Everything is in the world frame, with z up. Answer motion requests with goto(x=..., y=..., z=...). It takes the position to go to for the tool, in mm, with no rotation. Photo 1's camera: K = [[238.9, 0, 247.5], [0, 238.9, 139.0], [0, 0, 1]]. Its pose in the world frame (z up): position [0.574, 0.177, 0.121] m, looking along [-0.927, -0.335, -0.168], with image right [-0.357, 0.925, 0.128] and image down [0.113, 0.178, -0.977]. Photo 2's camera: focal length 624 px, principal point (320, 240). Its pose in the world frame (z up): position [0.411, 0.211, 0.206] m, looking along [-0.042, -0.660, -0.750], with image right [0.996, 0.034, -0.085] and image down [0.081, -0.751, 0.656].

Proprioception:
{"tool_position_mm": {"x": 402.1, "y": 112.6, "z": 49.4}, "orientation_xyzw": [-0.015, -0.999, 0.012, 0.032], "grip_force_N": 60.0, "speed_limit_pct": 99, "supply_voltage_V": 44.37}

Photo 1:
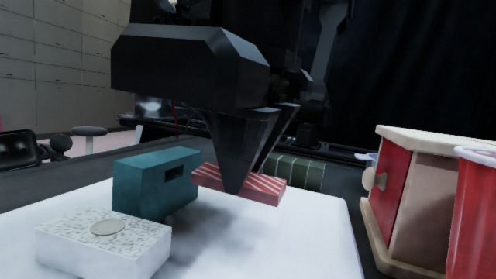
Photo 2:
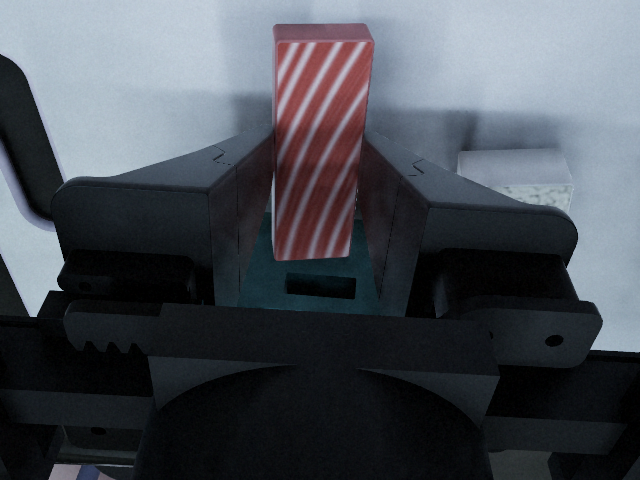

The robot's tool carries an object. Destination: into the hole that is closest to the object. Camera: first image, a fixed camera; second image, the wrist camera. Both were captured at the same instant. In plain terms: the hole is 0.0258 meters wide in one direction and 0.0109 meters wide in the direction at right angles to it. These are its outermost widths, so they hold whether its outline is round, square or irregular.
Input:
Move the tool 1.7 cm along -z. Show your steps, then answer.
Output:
Now at {"x": 402.1, "y": 112.6, "z": 49.4}
Move by {"x": 0.0, "y": 0.0, "z": -17.0}
x: 402.1 + 0.0 = 402.1
y: 112.6 + 0.0 = 112.6
z: 49.4 - 17.0 = 32.4
Answer: goto(x=402.1, y=112.6, z=32.4)
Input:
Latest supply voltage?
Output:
44.37 V
